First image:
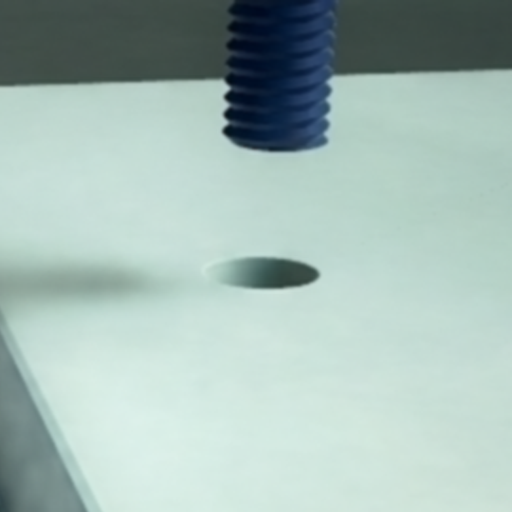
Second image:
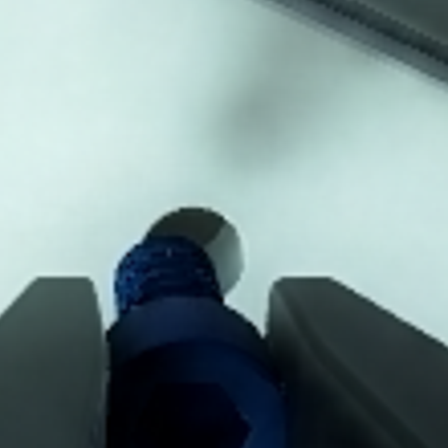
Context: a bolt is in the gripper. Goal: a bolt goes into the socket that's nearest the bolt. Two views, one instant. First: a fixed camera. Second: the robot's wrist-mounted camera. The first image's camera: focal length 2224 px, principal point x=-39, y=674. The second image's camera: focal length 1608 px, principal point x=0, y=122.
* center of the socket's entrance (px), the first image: x=261, y=271
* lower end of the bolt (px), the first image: x=275, y=139
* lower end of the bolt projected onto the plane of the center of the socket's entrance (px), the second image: x=155, y=234
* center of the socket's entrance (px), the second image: x=192, y=257
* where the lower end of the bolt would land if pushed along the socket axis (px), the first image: x=266, y=285
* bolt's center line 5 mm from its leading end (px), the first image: x=278, y=73
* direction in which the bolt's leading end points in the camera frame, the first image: [0.01, 0.89, 0.46]
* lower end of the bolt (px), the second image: x=164, y=280
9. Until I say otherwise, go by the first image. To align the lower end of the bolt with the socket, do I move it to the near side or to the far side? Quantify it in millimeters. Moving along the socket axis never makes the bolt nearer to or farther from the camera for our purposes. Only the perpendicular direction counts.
far side, 3.9 mm
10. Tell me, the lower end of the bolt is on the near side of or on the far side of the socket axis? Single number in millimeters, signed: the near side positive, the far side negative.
3.9
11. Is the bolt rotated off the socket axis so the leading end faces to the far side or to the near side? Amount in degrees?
far side, 1°
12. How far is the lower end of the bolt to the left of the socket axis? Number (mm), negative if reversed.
-0.5
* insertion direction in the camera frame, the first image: [0.01, 0.90, 0.45]
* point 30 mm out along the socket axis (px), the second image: x=229, y=404
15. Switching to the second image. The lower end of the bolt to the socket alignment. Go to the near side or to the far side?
far side
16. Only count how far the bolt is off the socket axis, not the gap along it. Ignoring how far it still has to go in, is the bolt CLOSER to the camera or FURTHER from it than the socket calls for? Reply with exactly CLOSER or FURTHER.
CLOSER
